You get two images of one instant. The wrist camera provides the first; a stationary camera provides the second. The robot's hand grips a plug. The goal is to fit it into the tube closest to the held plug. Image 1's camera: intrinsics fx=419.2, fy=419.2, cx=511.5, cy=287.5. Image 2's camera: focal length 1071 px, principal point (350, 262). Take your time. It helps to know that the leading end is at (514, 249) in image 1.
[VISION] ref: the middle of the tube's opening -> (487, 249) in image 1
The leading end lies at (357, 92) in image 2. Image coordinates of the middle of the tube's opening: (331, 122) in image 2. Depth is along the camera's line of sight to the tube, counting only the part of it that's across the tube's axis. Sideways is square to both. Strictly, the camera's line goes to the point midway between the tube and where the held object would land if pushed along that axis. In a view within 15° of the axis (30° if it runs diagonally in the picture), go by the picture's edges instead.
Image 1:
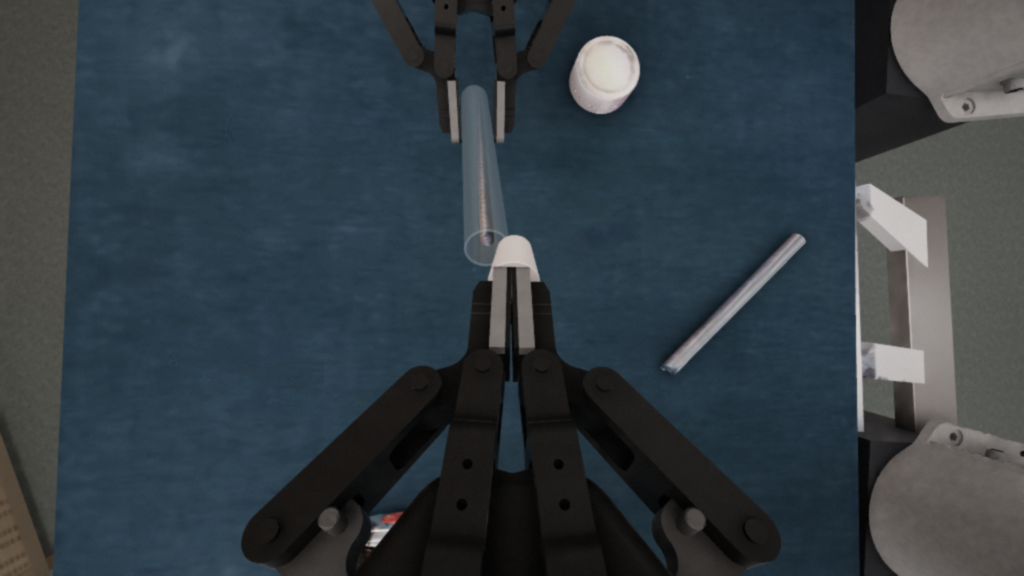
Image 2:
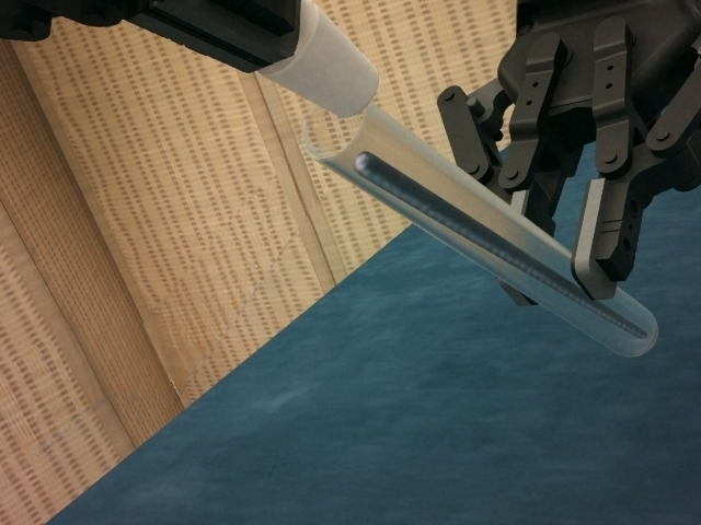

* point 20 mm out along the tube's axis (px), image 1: (490, 277)
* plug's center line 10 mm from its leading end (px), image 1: (514, 261)
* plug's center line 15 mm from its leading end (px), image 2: (316, 61)
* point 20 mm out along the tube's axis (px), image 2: (282, 87)
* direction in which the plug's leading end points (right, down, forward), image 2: [0.67, 0.41, 0.62]
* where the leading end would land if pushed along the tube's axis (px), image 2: (370, 102)
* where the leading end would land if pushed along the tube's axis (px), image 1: (513, 241)
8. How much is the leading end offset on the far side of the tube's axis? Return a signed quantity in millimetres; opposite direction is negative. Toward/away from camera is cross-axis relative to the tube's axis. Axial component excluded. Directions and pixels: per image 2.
-7.0
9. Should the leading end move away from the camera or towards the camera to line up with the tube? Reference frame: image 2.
away
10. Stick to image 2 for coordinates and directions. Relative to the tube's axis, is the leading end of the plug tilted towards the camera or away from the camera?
towards
